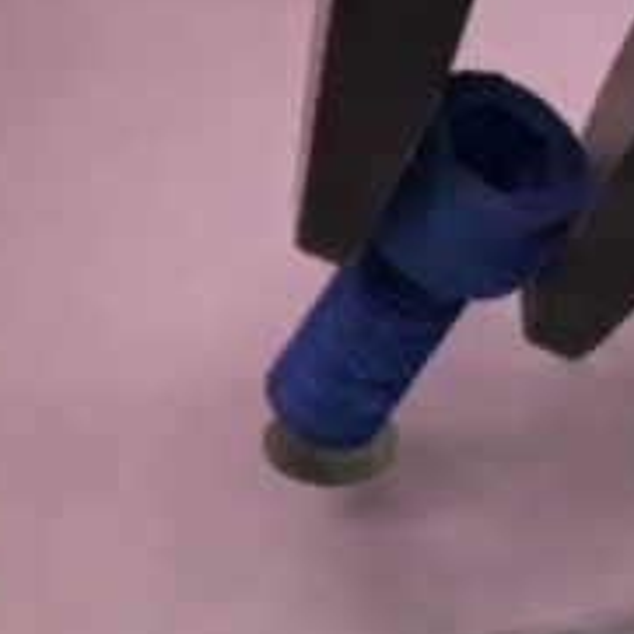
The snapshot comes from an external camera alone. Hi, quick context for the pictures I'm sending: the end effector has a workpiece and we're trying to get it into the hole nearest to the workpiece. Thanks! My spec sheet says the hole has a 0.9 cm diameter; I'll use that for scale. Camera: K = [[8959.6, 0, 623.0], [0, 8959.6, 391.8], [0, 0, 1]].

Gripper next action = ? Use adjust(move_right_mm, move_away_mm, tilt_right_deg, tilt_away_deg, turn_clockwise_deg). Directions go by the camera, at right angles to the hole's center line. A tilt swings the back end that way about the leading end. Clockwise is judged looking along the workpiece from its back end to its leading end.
adjust(0.7, 3.3, -25, 12, 0)
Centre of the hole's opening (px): [331, 441]
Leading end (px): [320, 405]
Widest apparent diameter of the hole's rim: 134 px
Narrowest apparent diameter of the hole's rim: 85 px
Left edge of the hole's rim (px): [263, 442]
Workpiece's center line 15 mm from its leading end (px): [417, 269]
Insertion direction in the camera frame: [-0.01, 0.78, 0.62]
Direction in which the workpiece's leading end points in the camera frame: [-0.44, 0.58, 0.68]
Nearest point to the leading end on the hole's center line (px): [330, 373]
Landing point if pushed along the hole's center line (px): [321, 472]
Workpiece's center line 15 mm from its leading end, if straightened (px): [317, 223]
